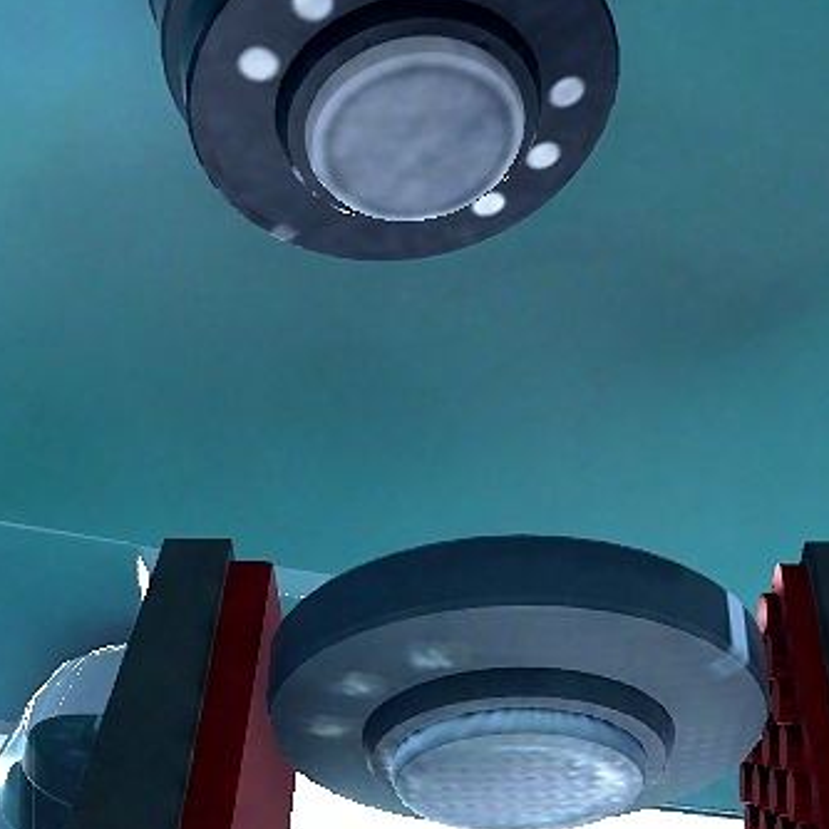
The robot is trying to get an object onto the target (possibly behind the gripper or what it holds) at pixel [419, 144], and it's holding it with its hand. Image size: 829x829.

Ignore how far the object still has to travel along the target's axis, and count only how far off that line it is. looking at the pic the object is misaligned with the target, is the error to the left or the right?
to the left

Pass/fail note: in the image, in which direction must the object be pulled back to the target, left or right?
Right

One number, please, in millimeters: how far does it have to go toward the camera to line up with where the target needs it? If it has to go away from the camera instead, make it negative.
+13 mm

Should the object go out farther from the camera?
No

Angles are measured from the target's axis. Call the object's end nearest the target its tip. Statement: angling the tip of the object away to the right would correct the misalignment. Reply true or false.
false

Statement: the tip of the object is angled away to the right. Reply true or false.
true

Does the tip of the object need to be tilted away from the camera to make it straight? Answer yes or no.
no

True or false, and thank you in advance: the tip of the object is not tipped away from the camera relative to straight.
False
